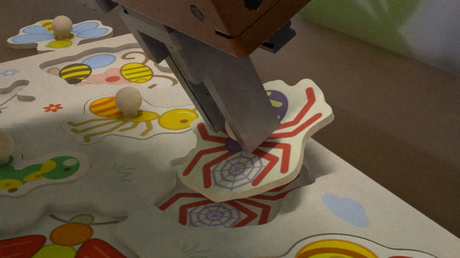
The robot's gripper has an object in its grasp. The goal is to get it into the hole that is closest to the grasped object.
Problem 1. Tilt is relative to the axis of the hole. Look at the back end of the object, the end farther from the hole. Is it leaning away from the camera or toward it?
Toward it

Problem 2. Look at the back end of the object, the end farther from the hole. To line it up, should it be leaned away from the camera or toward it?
Away

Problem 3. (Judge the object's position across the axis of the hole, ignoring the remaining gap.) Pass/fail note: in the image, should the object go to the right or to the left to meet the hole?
To the left

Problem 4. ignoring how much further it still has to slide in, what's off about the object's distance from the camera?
it's too far

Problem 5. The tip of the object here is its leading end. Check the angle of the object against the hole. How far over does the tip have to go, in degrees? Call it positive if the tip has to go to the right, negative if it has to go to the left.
-17°
